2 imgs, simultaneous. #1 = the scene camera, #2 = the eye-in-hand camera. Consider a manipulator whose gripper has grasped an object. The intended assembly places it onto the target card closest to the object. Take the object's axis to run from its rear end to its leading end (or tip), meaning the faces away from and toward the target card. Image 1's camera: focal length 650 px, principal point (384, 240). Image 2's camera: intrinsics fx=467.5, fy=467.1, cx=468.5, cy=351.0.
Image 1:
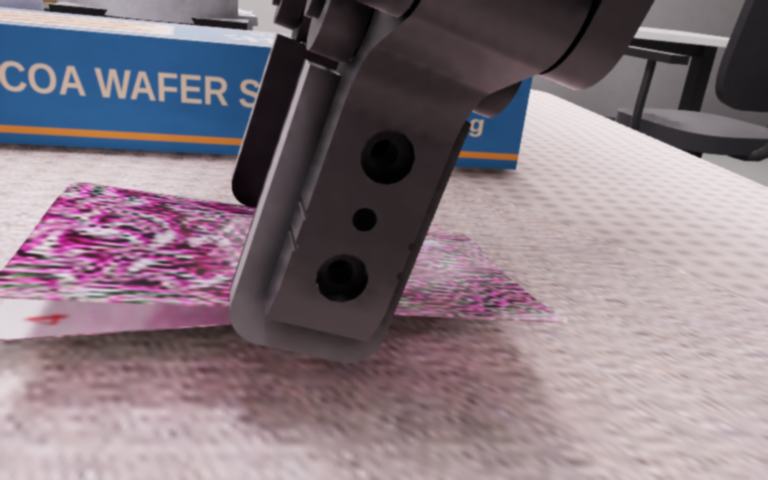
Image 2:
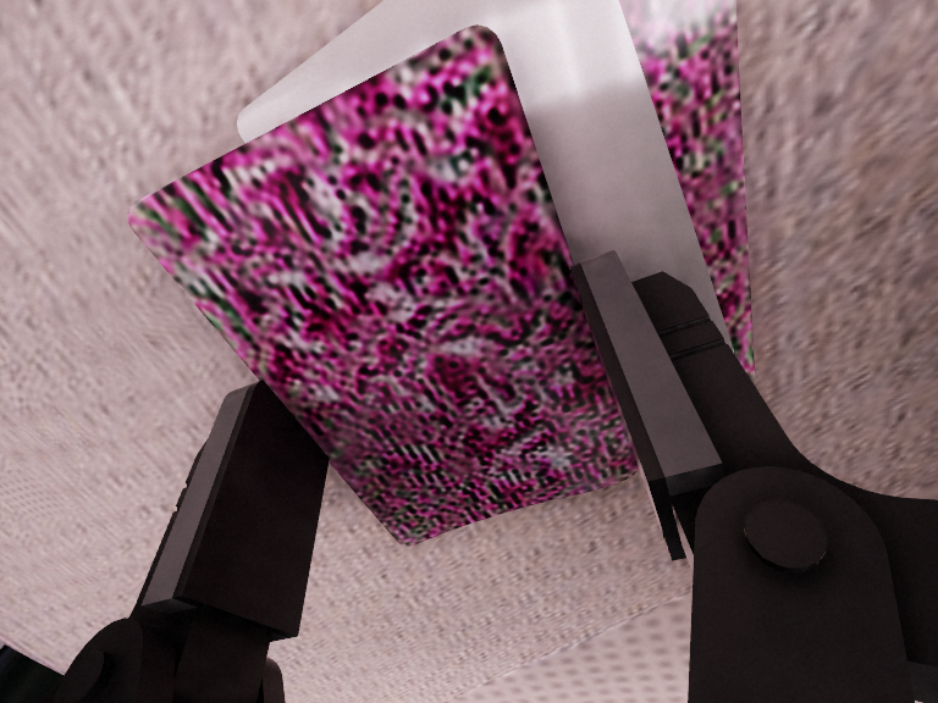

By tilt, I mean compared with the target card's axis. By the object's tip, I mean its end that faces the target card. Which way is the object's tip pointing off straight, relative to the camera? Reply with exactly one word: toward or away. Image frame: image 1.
toward
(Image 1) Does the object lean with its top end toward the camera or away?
away
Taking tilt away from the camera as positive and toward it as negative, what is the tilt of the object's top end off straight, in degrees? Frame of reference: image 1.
+4.3°
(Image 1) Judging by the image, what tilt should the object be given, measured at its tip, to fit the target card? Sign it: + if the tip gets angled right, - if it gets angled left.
4.9°
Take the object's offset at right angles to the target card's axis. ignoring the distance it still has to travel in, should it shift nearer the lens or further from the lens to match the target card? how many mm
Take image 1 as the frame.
further from the lens, 18 mm
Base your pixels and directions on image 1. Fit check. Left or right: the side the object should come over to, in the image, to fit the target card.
Left
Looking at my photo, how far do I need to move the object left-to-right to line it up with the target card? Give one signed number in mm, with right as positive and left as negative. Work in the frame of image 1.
-9 mm
